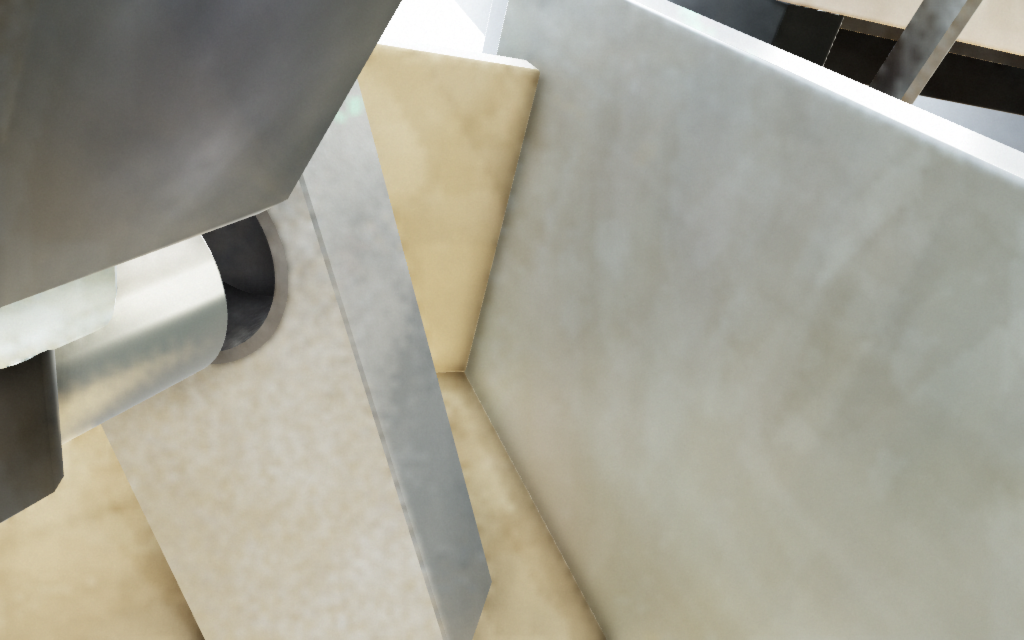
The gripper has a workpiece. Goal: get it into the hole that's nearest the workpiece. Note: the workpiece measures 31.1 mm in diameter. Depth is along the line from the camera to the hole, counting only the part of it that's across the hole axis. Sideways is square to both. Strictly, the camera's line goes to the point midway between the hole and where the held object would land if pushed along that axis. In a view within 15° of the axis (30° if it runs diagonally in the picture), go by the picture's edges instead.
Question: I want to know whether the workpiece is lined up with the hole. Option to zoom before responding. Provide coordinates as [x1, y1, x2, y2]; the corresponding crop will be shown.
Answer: [40, 90, 390, 440]
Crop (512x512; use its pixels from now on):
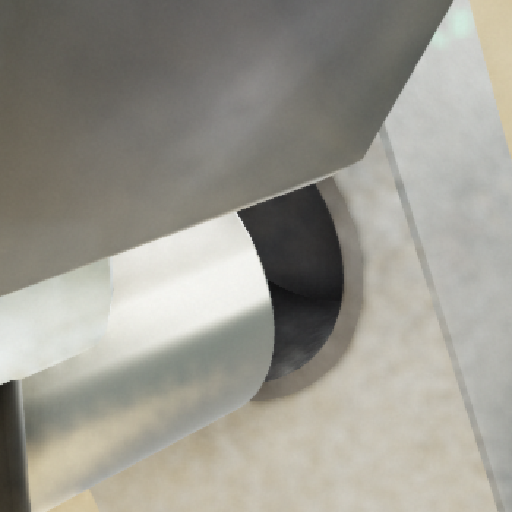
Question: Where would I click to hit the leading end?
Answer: (162, 276)
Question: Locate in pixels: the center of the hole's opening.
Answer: (194, 241)
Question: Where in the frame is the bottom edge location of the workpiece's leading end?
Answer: (237, 408)
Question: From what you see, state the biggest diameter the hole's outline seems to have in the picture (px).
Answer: 340 px
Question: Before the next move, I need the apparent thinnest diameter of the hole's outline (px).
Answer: 248 px
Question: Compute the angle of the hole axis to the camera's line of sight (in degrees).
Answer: 42.7 deg
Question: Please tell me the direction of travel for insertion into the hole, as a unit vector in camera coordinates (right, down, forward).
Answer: [0.23, -0.44, 0.87]
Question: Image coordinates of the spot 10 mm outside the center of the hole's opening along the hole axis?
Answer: (132, 278)
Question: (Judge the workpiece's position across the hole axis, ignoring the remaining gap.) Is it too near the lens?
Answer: No
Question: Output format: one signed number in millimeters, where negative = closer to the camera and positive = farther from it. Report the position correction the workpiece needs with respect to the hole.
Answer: -1.6
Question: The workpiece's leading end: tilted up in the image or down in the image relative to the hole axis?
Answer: down
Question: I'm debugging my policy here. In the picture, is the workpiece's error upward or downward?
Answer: Downward
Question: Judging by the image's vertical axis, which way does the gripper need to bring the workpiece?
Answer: Up
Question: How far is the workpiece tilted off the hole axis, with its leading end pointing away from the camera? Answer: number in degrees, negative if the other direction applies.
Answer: -10.9
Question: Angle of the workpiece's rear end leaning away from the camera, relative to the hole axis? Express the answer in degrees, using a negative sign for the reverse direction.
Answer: 10.9
